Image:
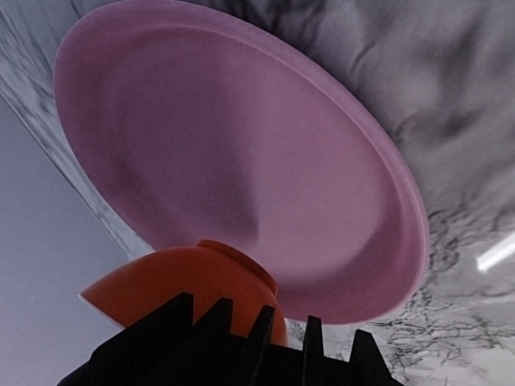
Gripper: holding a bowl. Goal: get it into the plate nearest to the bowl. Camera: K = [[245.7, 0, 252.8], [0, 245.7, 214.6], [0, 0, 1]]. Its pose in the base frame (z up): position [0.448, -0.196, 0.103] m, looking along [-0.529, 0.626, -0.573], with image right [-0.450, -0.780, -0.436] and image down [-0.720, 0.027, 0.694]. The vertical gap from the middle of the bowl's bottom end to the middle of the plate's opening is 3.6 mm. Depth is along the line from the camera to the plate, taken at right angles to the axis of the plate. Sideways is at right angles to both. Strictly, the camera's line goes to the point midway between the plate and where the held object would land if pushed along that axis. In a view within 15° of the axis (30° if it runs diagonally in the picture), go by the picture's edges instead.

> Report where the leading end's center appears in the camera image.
(235, 270)
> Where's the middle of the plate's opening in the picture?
(213, 230)
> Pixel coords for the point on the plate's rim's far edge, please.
(192, 276)
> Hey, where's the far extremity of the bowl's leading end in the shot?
(225, 280)
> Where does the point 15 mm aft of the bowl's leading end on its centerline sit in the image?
(222, 290)
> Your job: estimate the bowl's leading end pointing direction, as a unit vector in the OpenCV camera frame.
[0.47, -0.71, 0.53]
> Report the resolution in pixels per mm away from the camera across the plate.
0.8
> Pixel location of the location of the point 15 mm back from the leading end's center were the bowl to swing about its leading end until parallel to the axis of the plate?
(223, 290)
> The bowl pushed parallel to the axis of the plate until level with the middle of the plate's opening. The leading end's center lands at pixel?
(237, 265)
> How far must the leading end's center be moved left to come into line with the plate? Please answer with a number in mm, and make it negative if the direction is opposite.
24
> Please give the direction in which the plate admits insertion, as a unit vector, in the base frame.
[0.00, 0.00, -1.00]
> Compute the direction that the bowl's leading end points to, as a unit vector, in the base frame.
[0.02, -0.06, -1.00]
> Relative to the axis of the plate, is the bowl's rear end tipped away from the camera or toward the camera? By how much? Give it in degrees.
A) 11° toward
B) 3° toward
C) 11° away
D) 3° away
D
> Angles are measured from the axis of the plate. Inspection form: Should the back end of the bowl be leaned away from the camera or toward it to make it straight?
The back end should be leaned 3° toward the camera.
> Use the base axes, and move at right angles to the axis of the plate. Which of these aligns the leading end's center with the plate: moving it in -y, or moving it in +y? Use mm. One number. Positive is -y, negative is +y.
3
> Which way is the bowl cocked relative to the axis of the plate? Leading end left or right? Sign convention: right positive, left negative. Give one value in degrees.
1
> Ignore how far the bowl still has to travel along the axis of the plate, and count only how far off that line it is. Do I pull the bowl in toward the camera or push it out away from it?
Pull it in toward the camera, 23 mm.
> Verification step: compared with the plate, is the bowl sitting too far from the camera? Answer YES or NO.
YES
